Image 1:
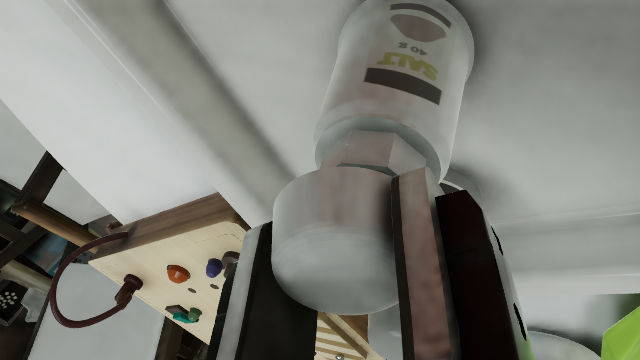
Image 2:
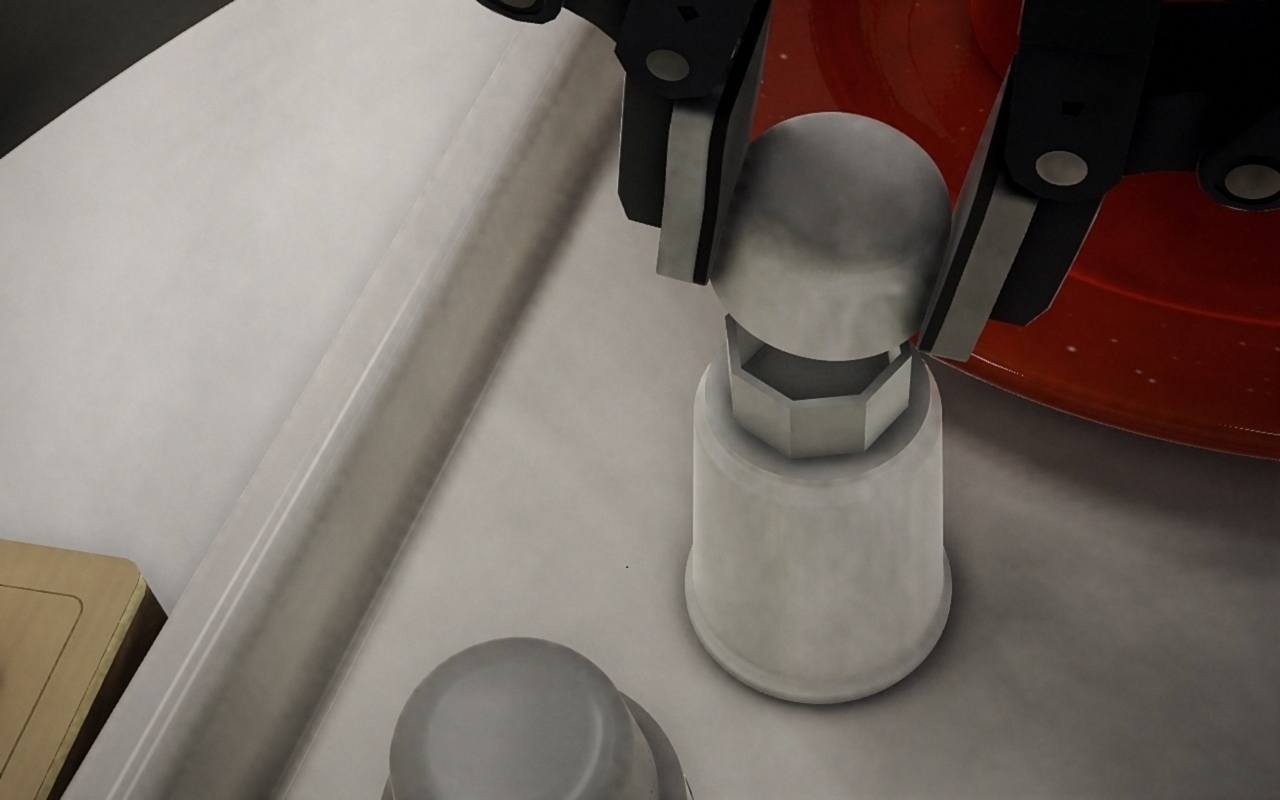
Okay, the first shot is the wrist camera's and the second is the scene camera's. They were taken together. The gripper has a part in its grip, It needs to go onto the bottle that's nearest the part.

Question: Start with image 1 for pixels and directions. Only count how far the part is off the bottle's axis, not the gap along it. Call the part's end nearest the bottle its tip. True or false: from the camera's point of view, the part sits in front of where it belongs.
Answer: True
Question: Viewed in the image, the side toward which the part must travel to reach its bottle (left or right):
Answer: Right
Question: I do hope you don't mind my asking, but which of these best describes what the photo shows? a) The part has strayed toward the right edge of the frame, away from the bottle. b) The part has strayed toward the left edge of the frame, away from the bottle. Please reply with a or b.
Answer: b
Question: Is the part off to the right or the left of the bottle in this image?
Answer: The left
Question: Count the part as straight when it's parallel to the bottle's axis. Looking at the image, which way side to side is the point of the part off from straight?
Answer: Left
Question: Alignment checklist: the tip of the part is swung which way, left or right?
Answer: left
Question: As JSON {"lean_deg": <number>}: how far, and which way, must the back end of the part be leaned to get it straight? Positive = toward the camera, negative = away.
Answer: {"lean_deg": -3}
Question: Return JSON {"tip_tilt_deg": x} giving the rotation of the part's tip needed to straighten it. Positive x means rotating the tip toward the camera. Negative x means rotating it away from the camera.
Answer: {"tip_tilt_deg": 3}
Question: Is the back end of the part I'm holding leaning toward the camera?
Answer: Yes.
